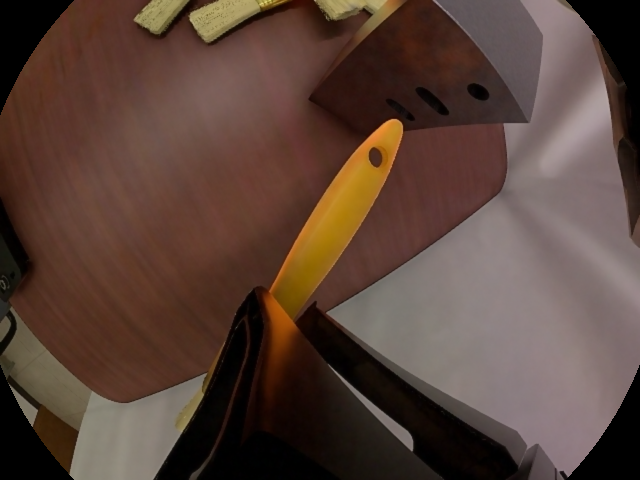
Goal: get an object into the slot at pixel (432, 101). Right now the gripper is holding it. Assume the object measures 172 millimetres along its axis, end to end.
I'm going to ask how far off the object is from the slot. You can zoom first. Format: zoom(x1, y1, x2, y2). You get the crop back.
zoom(320, 30, 540, 250)
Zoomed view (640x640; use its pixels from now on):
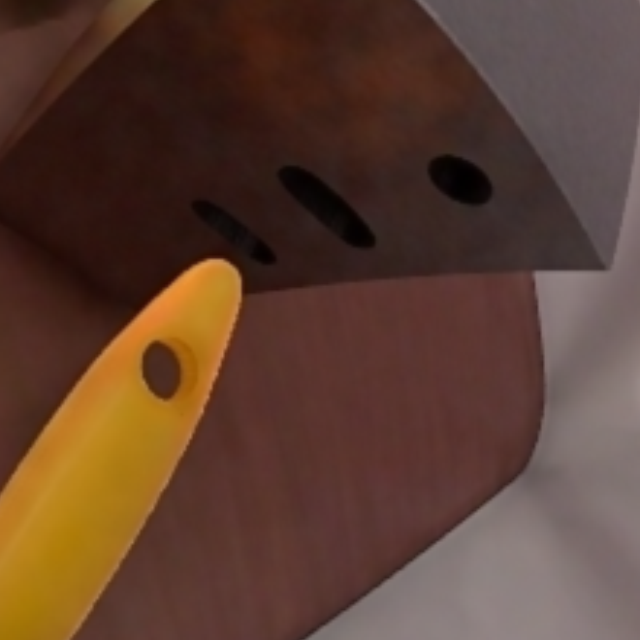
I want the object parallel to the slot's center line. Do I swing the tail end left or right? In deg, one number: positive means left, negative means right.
-3
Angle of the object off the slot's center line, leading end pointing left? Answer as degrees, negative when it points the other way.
-3
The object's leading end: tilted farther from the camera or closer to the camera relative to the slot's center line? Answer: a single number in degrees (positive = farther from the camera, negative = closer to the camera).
6
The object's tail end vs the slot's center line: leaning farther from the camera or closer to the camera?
closer
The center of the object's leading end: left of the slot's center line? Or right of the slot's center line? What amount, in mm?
left, 8.0 mm
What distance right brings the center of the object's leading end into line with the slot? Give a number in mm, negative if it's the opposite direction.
8.0
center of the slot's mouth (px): [328, 208]
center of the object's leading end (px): [227, 266]
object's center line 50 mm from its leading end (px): [13, 604]
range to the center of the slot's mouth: 10.0 cm
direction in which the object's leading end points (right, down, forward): [0.53, -0.84, -0.05]
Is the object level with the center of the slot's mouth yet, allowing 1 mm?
no
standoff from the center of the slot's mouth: 16.2 mm
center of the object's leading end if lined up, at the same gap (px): [282, 299]
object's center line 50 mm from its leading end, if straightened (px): [35, 613]
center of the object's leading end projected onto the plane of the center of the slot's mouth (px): [276, 175]
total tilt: 7°
